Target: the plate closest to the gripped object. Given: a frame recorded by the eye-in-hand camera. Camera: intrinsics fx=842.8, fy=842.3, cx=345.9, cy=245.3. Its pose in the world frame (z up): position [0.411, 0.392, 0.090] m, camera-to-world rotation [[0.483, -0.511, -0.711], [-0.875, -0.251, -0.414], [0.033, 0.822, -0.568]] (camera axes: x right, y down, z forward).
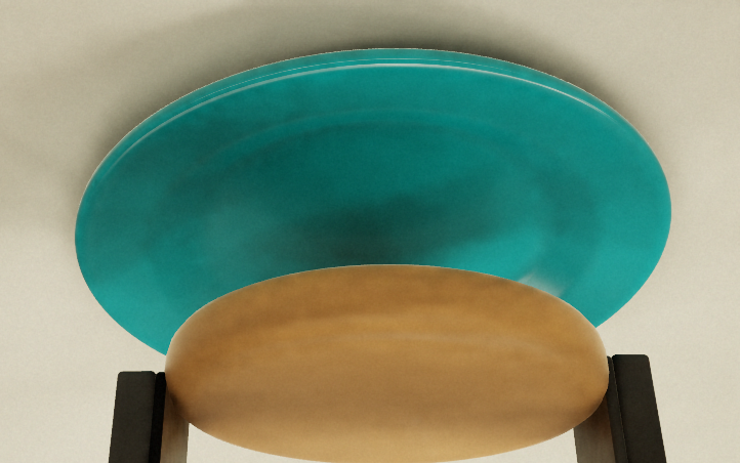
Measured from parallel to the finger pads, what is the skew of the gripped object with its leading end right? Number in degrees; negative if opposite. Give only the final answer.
+1
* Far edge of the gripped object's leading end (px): (388, 414)
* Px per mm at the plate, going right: 5.7
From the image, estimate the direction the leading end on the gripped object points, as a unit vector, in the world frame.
[0.11, 0.02, -0.99]
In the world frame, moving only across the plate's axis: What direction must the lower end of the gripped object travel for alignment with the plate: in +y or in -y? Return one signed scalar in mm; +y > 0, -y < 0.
-3.0
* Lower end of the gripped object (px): (383, 352)
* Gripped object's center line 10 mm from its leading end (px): (384, 414)
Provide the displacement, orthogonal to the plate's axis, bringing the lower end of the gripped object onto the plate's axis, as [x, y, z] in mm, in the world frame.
[-5.7, -3.0, 0.0]
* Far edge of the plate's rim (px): (382, 386)
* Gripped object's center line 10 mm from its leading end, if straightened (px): (387, 412)
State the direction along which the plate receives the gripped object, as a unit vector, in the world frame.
[0.00, 0.00, -1.00]
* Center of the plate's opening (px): (375, 274)
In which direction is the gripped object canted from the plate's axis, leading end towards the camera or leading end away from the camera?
Towards
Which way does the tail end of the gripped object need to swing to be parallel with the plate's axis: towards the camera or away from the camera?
Towards
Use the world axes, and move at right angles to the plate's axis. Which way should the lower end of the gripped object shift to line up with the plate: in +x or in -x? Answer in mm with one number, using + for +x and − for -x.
-5.7
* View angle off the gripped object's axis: 69 degrees
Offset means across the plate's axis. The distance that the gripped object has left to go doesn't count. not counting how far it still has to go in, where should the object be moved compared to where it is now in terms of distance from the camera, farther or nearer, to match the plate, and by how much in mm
farther, 6.5 mm
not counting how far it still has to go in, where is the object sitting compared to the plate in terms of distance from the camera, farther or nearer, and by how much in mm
nearer, 6.5 mm
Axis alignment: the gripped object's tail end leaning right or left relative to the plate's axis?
Left
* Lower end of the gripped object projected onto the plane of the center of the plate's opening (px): (377, 253)
